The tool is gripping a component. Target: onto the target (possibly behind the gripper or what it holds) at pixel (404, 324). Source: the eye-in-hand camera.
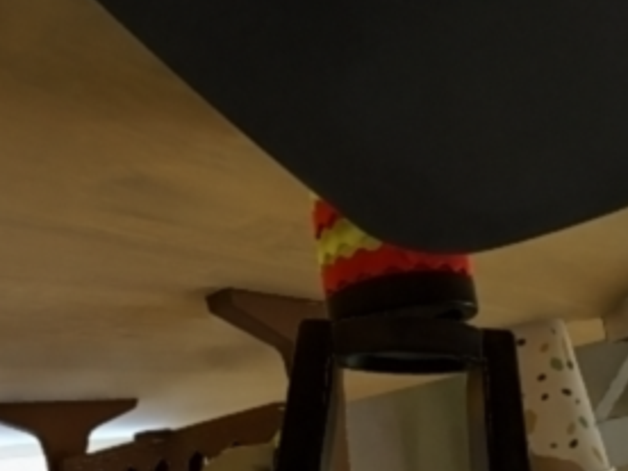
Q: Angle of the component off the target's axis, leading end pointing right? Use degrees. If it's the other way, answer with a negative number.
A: 11

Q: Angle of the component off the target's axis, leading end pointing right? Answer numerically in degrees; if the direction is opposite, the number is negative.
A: 11

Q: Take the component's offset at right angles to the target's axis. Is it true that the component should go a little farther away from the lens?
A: Yes

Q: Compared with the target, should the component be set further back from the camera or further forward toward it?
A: Further back

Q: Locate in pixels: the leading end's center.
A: (407, 332)

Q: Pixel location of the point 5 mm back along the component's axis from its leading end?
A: (406, 357)

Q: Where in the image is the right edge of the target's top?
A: (479, 313)

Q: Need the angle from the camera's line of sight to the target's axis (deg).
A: 78°

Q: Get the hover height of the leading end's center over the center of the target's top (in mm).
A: 3 mm

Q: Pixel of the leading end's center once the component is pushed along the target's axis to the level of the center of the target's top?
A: (404, 316)
